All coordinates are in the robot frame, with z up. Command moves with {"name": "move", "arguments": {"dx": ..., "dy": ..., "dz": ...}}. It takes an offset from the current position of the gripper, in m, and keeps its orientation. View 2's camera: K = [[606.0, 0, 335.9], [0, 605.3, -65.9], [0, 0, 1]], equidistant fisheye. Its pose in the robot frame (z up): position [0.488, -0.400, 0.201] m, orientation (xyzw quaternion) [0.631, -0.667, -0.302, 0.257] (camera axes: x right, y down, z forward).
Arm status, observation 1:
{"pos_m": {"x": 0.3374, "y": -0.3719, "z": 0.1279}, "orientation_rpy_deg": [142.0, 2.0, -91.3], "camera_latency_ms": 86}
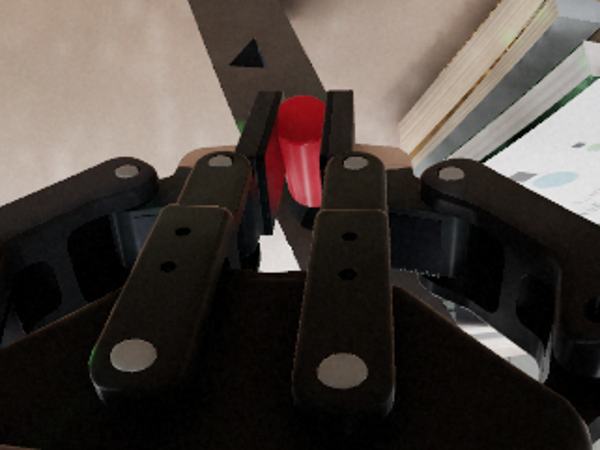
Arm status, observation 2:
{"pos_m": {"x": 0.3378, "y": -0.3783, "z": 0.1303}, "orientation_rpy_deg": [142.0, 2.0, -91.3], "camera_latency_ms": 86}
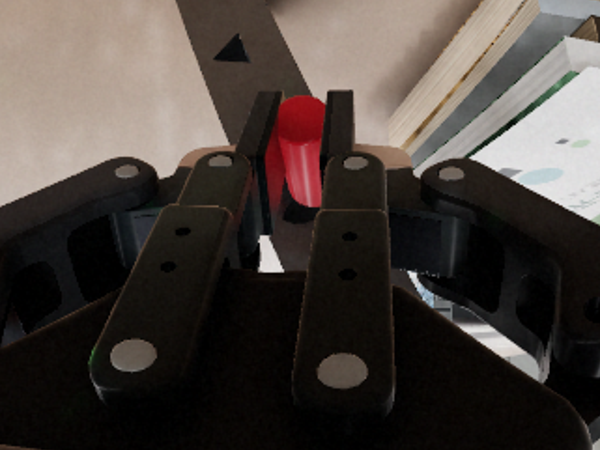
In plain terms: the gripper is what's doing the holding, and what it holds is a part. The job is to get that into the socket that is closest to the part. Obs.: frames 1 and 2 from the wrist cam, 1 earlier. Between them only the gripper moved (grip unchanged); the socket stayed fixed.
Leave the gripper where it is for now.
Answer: {"name": "move", "arguments": {"dx": 0.0000, "dy": 0.0000, "dz": 0.0000}}

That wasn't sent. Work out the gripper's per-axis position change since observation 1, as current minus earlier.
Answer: {"x": 0.0004, "y": -0.0064, "z": 0.0024}

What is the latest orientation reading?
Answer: [142.0, 2.0, -91.3]
